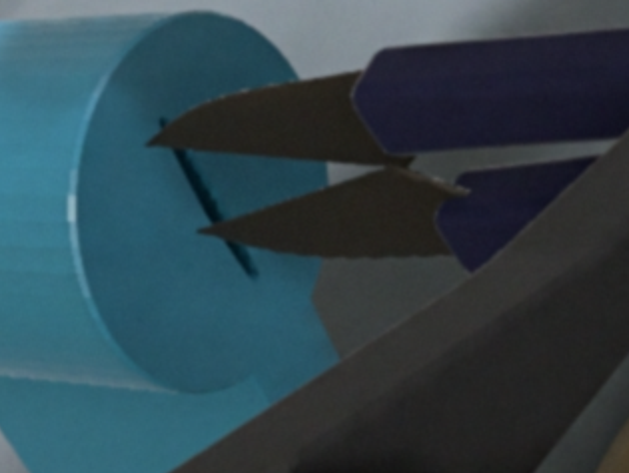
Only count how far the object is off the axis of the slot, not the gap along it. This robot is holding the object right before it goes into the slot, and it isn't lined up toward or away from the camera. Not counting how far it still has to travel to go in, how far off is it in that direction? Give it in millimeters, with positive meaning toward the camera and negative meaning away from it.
+8.7 mm
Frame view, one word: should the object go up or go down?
down
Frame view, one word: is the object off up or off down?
up
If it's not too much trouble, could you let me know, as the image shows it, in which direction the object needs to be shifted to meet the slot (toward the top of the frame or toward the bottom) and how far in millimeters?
Toward the bottom of the frame, 1.2 mm
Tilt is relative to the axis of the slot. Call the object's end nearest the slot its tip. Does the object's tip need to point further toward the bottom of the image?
No
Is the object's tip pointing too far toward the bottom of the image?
Yes
